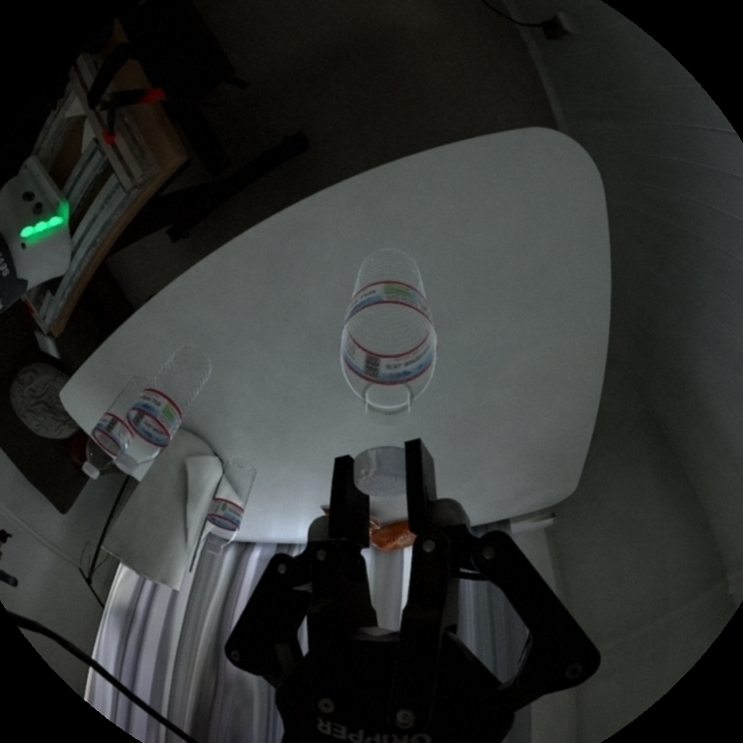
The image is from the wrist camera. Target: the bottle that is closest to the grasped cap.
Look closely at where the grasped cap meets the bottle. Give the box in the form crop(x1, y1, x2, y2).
crop(310, 340, 470, 500)
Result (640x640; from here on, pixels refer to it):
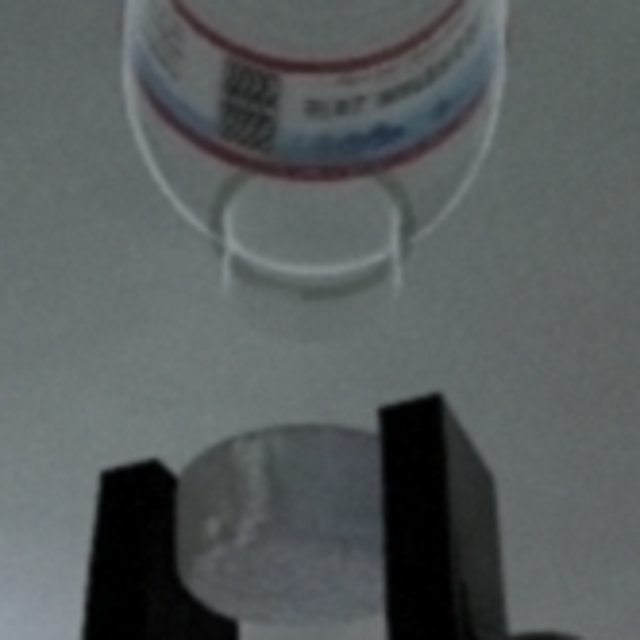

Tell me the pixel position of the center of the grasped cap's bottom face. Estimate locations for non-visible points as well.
[304, 489]

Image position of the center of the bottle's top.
[311, 285]

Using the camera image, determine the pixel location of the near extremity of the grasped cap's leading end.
[306, 421]

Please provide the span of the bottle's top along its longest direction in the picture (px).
177 px

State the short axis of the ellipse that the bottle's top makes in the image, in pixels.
122 px

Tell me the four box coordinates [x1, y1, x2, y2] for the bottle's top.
[222, 220, 399, 343]

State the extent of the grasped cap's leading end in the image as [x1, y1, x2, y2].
[177, 421, 431, 544]

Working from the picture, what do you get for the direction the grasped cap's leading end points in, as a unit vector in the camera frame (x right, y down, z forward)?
[0.01, -0.69, 0.72]

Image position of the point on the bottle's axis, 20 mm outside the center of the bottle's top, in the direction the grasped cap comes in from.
[308, 409]

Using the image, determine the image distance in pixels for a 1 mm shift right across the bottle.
7.9

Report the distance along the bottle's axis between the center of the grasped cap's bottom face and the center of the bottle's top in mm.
30 mm

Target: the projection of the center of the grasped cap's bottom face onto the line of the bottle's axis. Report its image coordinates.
[306, 477]

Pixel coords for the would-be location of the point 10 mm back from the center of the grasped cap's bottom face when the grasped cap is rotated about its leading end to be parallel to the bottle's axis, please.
[302, 565]

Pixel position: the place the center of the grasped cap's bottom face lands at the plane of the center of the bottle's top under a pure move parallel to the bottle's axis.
[309, 298]

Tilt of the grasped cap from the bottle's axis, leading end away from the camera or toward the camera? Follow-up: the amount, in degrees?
toward, 5°

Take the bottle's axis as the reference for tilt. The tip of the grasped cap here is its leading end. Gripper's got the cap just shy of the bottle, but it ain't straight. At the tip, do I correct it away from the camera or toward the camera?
Away

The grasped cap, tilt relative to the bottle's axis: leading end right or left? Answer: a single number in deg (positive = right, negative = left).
-2

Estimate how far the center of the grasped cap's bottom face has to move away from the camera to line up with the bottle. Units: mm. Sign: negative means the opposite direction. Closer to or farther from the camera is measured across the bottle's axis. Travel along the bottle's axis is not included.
-2

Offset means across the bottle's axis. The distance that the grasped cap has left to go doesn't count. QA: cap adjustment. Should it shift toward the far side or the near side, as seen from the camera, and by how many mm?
Near side, 2 mm
